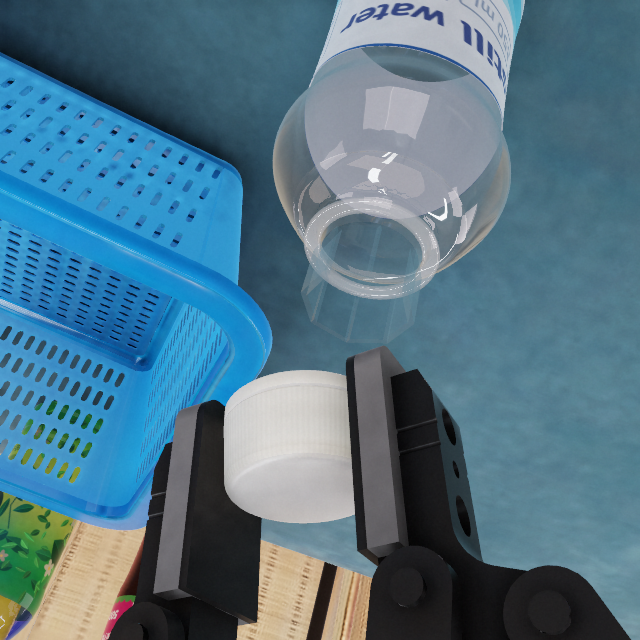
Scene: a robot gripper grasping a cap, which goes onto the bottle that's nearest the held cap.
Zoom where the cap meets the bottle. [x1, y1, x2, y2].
[150, 200, 510, 560]
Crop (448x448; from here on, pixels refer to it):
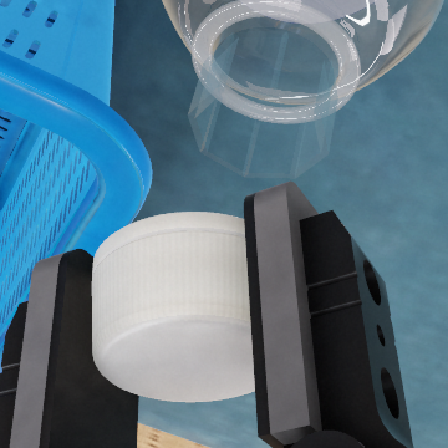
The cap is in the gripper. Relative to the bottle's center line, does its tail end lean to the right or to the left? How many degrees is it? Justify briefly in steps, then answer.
Leading end at x=192, y=265
10 mm back along its center line: x=192, y=322
If it were straight, that would be at x=177, y=320
The difference has a component of 15.5 px to the right
At about 6.68 px/mm, that's 15.5 / 6.68 = 2.3 mm
Its tail end leans asin(2.3 / 10) = 13° that way, so its leading end points to the left
Final answer: right, 13°
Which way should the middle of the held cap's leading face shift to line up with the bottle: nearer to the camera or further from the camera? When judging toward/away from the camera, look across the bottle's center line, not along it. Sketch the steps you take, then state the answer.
Leading end at x=192, y=265, bottle at x=258, y=134
Gap along the axis ≈ 28.4 mm
Pushed straight on, it lands at x=228, y=130
Its miss has a component of 3.4 px further from the camera
Scale that way ≈ 3.69 px/mm
Offset = 3.4 / 3.69 = 0.9 mm
Final answer: nearer
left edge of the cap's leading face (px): x=93, y=260
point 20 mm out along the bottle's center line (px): x=236, y=226
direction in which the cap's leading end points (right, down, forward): [-0.02, -0.79, 0.62]
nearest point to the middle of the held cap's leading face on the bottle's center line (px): x=225, y=270
